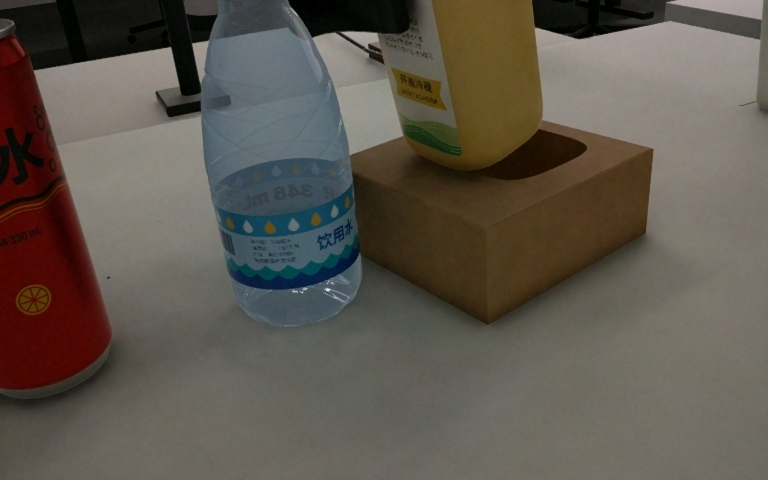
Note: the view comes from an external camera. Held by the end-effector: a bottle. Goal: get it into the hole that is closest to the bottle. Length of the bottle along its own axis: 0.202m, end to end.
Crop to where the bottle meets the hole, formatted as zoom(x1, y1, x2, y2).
zoom(290, 0, 680, 390)
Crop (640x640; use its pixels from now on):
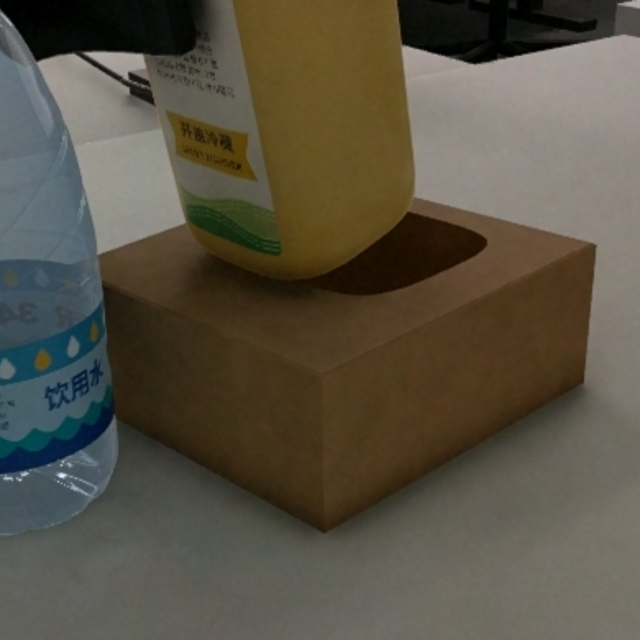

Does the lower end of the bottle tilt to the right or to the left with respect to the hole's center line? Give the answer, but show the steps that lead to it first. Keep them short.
Lower end at [302, 222]
50 mm back along its center line: [276, 77]
If it were straight, that would be at [298, 63]
The difference has a component of 21.4 px to the left
At about 3.41 px/mm, that's 21.4 / 3.41 = 6.3 mm
Its tail end leans asin(6.3 / 50) = 7° that way, so its lower end points to the right
=> right

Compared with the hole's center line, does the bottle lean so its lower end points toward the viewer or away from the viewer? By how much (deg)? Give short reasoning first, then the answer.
If it were straight, the bottle would be seen about 70° from end-on
It's seen about 59° from end-on
Its tail end leans 70 - 59 = 11° toward the viewer, so its lower end points away from the viewer
=> 11 degrees away
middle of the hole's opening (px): [359, 245]
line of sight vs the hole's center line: 69 degrees
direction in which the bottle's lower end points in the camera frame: [0.23, 0.76, 0.61]
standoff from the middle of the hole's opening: 9.4 mm
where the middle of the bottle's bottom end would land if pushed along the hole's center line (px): [303, 250]
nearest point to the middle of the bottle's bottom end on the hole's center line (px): [359, 217]
